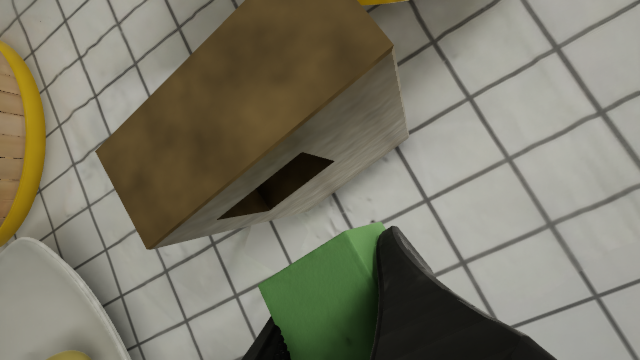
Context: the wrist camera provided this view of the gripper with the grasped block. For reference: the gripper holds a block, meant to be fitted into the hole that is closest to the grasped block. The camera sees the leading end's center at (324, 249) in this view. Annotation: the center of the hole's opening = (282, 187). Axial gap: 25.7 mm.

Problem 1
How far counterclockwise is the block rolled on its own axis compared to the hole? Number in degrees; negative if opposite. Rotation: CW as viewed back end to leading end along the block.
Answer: +6
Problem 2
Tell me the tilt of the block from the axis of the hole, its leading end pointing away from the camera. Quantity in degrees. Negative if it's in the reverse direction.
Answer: +5
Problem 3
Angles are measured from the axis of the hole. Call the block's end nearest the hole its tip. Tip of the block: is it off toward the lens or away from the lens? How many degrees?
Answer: Away from the lens, 5°
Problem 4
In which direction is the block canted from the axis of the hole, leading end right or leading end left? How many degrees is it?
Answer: 5° right
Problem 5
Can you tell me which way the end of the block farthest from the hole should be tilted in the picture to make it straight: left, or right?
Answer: Right
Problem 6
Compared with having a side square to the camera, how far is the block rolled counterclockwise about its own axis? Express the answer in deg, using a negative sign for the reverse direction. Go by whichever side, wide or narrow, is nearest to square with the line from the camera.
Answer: +27
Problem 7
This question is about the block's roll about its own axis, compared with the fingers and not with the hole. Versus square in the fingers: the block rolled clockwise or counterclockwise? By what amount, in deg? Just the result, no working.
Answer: 3° counterclockwise
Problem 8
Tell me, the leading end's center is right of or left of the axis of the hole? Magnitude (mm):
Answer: 0 mm
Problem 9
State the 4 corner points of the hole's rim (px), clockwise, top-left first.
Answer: (215, 220), (301, 151), (334, 161), (269, 210)
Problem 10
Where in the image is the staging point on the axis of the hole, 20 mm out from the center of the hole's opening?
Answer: (314, 235)
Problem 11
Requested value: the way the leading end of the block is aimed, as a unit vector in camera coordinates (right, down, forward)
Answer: [-0.47, -0.83, 0.28]
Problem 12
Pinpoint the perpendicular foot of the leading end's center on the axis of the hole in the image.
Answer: (324, 250)
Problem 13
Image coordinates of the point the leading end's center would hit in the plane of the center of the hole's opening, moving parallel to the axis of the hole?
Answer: (283, 186)
